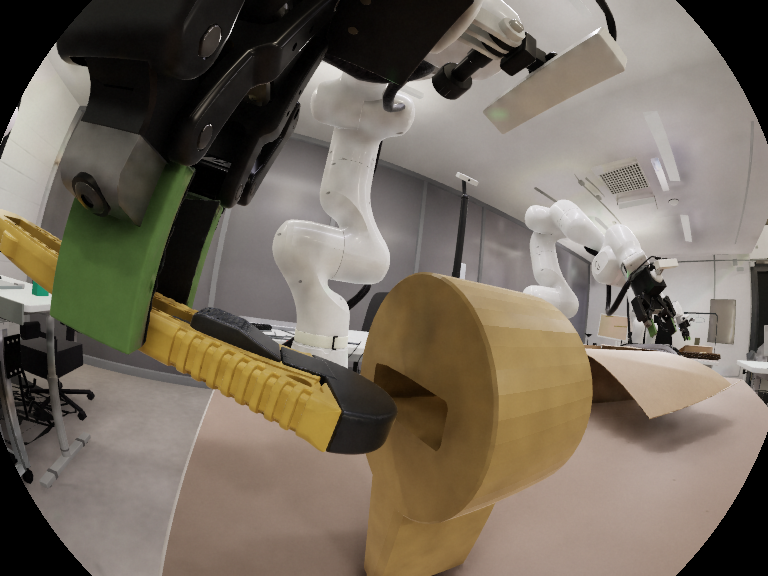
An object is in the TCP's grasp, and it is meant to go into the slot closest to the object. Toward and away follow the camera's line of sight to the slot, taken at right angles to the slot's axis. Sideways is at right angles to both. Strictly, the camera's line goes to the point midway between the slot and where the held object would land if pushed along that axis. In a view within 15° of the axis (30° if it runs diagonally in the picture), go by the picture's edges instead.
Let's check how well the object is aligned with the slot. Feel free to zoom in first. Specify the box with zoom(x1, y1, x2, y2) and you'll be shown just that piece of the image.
zoom(80, 156, 500, 576)
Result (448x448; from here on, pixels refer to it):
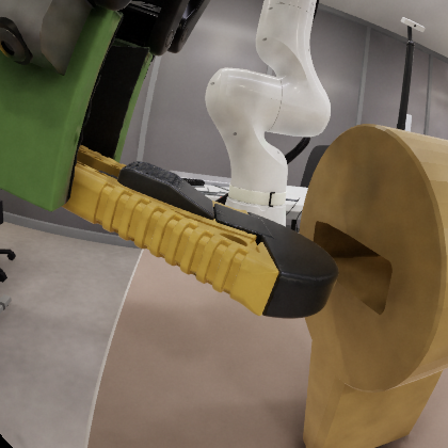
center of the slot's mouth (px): (342, 259)
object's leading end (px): (324, 270)
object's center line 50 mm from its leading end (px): (119, 203)
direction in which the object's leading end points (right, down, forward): [0.85, 0.38, 0.36]
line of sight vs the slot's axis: 62°
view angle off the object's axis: 61°
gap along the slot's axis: 7 mm
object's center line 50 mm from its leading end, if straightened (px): (112, 255)
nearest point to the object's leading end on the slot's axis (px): (319, 259)
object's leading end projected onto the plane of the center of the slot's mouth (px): (348, 269)
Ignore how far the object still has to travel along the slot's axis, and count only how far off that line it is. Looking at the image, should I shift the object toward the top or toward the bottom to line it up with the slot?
Shift it toward the top of the image.
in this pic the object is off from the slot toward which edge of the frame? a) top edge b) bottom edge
b
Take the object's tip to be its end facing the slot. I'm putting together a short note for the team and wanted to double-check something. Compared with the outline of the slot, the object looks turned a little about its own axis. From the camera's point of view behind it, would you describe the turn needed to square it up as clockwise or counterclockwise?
Counterclockwise
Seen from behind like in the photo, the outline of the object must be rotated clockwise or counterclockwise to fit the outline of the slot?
counterclockwise
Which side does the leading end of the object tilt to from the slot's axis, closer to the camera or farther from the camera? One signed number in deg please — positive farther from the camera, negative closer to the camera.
5
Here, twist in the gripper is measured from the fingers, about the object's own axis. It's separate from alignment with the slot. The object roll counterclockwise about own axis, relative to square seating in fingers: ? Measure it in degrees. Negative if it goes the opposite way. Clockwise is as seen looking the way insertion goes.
2
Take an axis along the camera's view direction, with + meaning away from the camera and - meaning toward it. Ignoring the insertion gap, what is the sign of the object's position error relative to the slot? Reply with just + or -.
-
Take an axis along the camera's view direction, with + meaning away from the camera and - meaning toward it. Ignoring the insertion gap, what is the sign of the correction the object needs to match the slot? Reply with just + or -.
+
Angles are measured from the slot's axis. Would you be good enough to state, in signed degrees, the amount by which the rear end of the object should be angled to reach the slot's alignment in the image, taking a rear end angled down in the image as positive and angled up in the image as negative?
+13°
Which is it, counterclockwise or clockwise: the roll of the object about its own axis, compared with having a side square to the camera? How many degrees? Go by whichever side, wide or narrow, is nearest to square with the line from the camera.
clockwise, 20°
